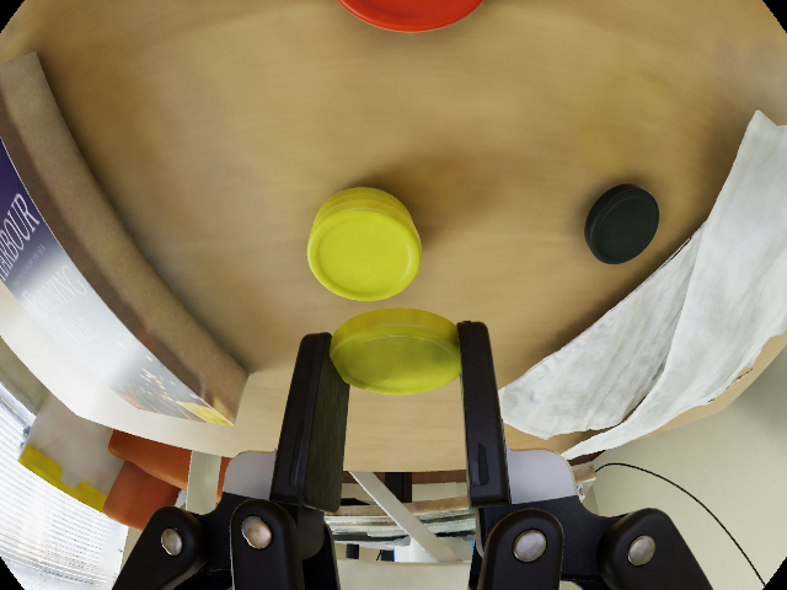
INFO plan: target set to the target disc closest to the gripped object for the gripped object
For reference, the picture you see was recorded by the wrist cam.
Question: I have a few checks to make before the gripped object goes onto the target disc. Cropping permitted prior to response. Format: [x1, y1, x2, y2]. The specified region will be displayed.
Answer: [270, 90, 610, 430]
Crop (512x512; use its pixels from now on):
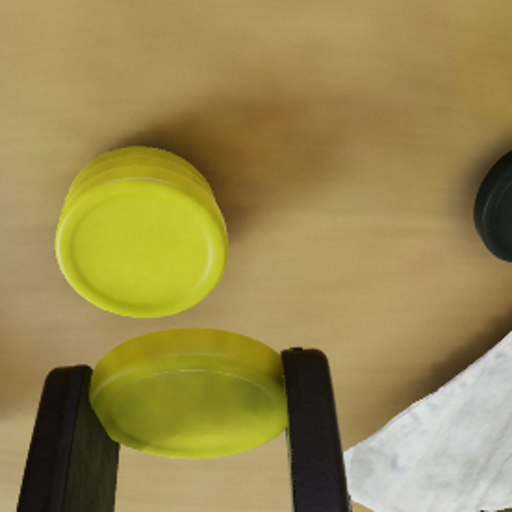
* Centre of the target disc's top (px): (140, 256)
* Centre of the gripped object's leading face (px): (192, 387)
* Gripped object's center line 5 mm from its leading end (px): (192, 415)
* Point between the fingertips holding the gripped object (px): (193, 392)
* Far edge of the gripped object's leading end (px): (186, 432)
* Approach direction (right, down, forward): [0.00, -0.67, 0.74]
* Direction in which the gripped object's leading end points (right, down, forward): [0.01, -0.75, 0.66]
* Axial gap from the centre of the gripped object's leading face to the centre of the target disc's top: 23.3 mm
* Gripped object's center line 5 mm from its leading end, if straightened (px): (192, 413)
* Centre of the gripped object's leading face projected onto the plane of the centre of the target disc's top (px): (191, 291)

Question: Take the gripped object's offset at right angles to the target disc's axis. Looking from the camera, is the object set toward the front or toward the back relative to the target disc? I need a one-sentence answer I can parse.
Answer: It is set toward the back.

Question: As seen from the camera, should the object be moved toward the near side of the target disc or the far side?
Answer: near

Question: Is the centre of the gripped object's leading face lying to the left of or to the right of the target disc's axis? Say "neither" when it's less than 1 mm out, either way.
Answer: Right

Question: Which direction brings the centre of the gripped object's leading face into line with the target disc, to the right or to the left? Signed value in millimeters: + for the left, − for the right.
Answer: +9.8

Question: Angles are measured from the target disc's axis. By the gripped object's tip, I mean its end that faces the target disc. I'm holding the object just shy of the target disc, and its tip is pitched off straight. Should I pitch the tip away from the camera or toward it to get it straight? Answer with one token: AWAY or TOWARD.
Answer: AWAY

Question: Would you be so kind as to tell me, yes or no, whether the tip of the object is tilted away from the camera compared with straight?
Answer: No
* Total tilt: 7°
